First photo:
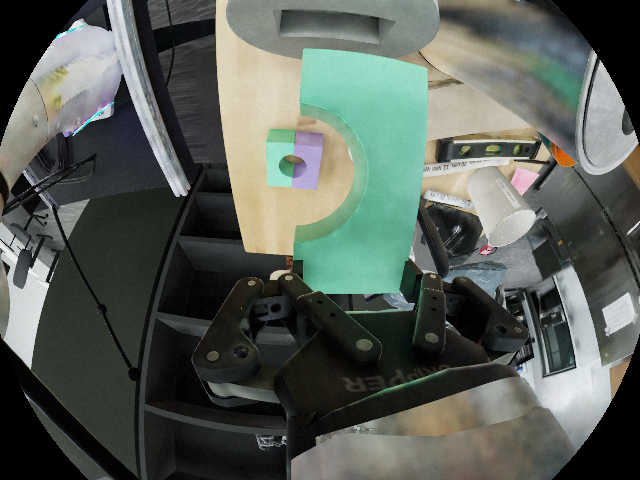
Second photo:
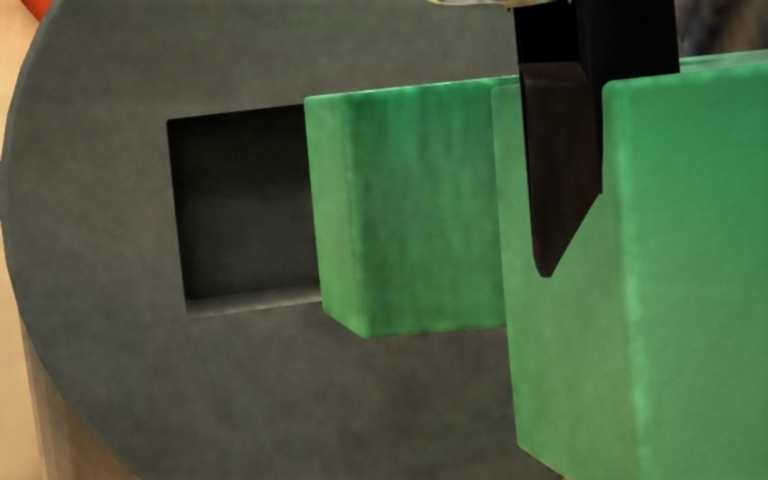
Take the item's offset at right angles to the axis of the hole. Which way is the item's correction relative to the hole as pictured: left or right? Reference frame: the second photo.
Left
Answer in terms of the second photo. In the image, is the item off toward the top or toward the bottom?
Top
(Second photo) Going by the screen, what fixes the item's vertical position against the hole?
Bring it lower
